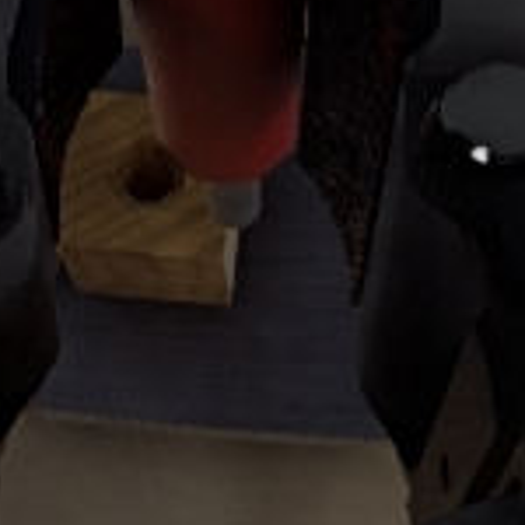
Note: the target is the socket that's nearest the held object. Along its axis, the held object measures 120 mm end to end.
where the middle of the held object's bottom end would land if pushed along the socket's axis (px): (236, 229)
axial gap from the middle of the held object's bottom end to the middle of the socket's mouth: 14 mm
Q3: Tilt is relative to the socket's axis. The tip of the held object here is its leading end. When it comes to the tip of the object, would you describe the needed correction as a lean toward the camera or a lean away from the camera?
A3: Toward
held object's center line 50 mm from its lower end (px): (227, 94)
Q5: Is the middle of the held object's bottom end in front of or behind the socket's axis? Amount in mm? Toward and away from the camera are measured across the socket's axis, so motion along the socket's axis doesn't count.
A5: in front, 14 mm
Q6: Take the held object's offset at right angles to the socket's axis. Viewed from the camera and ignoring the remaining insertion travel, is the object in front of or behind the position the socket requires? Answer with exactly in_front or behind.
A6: in_front
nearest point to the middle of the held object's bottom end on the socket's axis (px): (139, 145)
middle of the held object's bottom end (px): (233, 205)
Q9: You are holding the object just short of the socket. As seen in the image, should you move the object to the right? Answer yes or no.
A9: No
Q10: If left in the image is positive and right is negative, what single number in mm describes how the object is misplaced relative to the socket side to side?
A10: -13 mm
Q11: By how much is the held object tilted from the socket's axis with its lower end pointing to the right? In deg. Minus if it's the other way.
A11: -1
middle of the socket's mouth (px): (147, 171)
